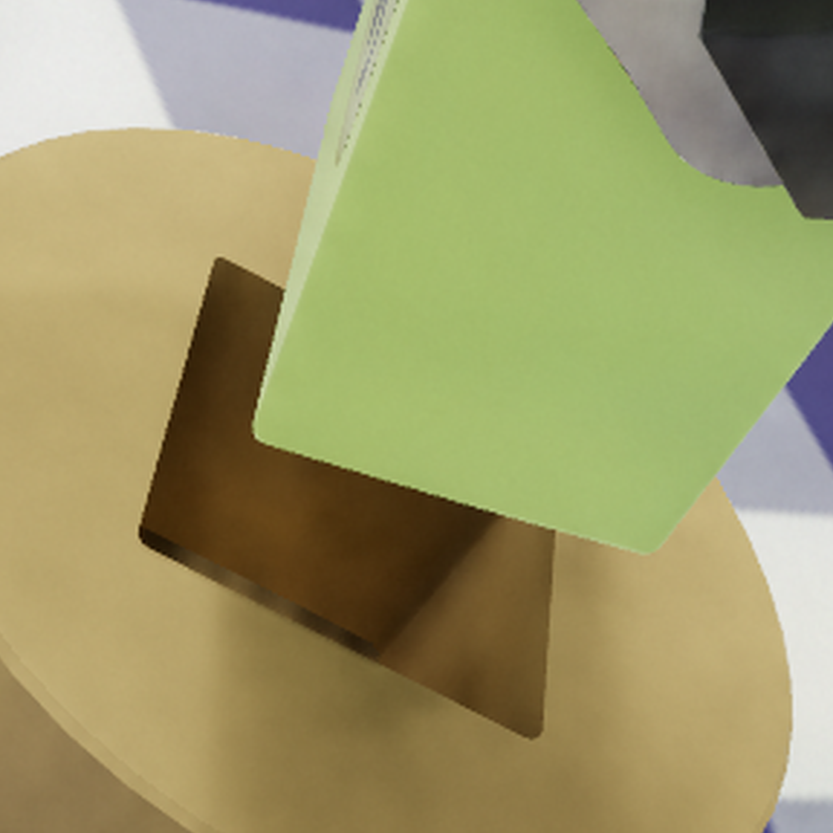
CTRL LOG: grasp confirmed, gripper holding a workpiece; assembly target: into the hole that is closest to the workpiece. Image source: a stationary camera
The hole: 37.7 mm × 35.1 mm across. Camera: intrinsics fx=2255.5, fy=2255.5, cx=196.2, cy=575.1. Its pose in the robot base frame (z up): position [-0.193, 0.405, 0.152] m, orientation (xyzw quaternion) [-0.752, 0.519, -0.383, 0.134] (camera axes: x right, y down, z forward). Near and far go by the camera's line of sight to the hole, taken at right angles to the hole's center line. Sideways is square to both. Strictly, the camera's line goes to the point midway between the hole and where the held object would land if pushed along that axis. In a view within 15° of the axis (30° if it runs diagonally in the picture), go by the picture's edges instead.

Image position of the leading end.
(479, 338)
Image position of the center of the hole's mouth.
(369, 486)
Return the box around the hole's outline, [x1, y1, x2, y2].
[132, 253, 565, 744]
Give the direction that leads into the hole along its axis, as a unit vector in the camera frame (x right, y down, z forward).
[-0.44, 0.60, 0.67]
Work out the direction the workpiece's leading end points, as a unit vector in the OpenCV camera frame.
[-0.16, 0.43, 0.89]
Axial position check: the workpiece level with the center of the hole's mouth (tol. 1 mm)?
no
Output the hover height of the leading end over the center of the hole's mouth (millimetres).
18
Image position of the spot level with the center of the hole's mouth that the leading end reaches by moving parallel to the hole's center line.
(364, 486)
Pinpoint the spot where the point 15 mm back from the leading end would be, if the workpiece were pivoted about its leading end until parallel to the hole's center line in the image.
(589, 196)
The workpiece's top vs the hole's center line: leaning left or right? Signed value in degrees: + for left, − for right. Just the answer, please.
+6
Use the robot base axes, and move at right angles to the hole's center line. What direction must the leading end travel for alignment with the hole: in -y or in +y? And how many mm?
0 mm
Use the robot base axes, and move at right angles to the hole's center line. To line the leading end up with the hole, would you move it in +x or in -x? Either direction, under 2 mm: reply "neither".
neither
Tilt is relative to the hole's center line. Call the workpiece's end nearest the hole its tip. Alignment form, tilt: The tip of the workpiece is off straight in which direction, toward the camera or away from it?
The tip is off straight by 22° away from the camera.
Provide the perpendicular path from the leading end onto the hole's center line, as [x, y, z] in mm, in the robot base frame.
[0.3, -0.5, 0.0]
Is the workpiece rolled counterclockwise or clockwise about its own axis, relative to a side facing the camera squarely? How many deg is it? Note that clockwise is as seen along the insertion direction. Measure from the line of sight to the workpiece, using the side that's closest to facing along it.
14° counterclockwise
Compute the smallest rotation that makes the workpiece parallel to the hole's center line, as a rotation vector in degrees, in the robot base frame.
[13, 19, 0]
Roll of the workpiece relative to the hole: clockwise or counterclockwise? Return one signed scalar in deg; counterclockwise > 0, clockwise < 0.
+3
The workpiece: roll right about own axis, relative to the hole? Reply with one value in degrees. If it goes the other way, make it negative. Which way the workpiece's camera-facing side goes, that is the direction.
+3
